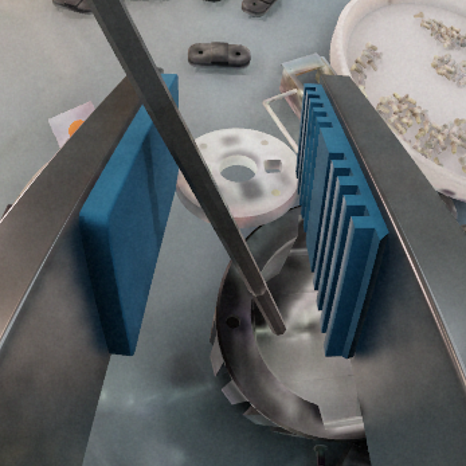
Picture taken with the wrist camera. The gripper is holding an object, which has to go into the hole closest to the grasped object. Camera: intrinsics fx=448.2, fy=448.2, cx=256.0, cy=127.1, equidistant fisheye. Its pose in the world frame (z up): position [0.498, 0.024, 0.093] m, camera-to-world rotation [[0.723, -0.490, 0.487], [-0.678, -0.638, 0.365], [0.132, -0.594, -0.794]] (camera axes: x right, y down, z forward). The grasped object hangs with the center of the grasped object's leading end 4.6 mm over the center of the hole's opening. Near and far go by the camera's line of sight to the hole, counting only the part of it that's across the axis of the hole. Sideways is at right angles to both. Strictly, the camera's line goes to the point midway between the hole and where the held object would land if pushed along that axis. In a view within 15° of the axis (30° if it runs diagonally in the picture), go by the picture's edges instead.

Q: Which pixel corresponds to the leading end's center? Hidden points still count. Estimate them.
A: (237, 178)
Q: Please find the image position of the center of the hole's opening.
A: (347, 313)
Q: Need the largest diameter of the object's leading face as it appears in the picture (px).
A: 126 px
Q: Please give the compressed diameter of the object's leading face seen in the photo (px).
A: 91 px
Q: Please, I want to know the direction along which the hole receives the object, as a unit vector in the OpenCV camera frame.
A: [-0.13, 0.59, 0.79]
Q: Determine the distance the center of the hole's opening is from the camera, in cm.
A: 9.0 cm
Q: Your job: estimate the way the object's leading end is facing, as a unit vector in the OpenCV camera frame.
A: [-0.05, 0.77, 0.63]
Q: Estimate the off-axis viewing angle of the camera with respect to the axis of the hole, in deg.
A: 23°
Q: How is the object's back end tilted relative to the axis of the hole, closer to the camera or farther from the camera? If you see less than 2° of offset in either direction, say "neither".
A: Farther
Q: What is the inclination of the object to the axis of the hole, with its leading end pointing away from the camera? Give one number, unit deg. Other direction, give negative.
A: -10
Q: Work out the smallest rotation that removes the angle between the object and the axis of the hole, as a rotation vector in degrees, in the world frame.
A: [13, -6, 0]
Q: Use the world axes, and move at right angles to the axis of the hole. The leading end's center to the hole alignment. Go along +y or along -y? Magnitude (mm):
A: -y, 35 mm
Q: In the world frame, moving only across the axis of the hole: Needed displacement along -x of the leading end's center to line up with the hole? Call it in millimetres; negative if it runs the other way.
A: 2
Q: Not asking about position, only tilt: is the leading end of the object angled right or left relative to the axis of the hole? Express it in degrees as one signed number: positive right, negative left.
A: 11
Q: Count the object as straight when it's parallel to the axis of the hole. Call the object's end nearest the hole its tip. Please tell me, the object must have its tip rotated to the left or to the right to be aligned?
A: To the left.
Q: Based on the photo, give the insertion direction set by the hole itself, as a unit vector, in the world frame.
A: [0.00, 0.00, -1.00]
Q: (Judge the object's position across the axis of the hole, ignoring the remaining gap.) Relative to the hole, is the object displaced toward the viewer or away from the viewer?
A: Away from the viewer
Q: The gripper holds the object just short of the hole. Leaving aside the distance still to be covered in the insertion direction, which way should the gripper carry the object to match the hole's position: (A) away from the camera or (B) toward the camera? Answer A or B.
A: B
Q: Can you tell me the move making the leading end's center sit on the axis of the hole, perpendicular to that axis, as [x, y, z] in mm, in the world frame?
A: [-1.9, -34.6, 0.0]
